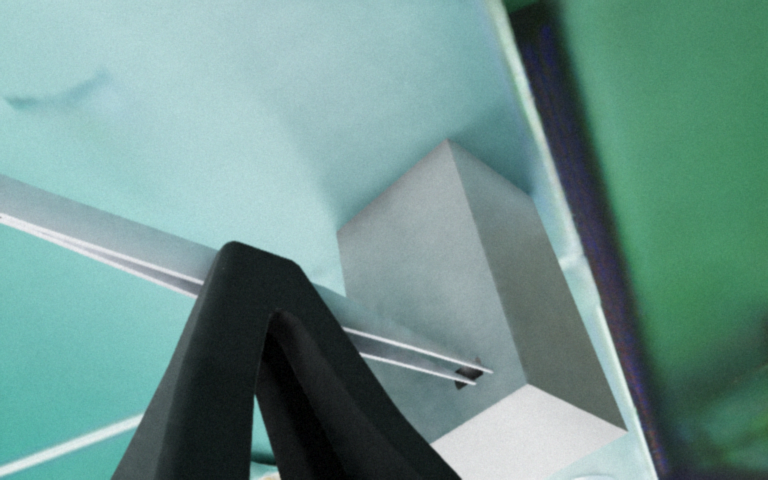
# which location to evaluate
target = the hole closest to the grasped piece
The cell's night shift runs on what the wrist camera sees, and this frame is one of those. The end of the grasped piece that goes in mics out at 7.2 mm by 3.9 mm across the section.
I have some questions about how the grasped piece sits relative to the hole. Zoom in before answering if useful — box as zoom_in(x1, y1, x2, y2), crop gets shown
zoom_in(390, 270, 600, 480)
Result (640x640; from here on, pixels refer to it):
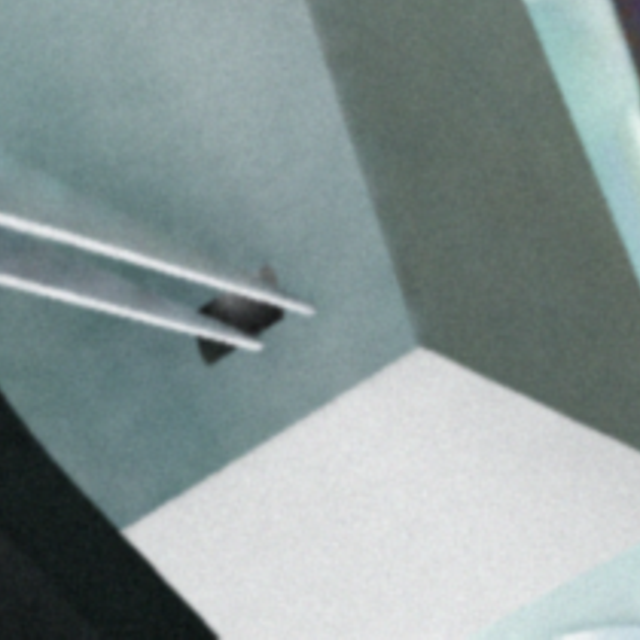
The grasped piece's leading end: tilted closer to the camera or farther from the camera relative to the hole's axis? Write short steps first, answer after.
If it were straight, the grasped piece would be seen about 43° from end-on
It's seen about 45° from end-on
Its rear end leans 45 - 43 = 2° farther from the camera, so its leading end points closer to the camera
Answer: closer
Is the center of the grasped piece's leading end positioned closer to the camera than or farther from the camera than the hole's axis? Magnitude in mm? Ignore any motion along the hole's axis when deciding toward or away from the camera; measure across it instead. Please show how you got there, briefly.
Leading end at (285, 327), hole at (238, 315)
Gap along the axis ≈ 2.9 mm
Pushed straight in, it lands at (311, 339)
Its miss has a component of 77.1 px closer to the camera
Scale that way ≈ 10.43 px/mm
Offset = 77.1 / 10.43 = 7.4 mm
Answer: 7.4 mm closer
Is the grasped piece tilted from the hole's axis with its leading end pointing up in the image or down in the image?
up
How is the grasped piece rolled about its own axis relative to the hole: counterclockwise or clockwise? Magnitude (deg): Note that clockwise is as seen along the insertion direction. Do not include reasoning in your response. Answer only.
2° clockwise
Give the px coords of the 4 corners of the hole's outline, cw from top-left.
(190, 314), (271, 261), (287, 315), (204, 369)
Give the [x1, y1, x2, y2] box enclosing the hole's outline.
[190, 261, 287, 369]
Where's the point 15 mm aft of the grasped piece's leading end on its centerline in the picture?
(132, 269)
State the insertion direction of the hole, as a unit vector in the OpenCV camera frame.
[0.70, 0.40, 0.59]
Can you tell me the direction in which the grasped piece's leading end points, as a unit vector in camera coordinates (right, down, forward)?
[0.74, 0.35, 0.57]
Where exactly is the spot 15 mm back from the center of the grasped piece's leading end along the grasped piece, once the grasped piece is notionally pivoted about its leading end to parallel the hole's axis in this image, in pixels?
(141, 260)
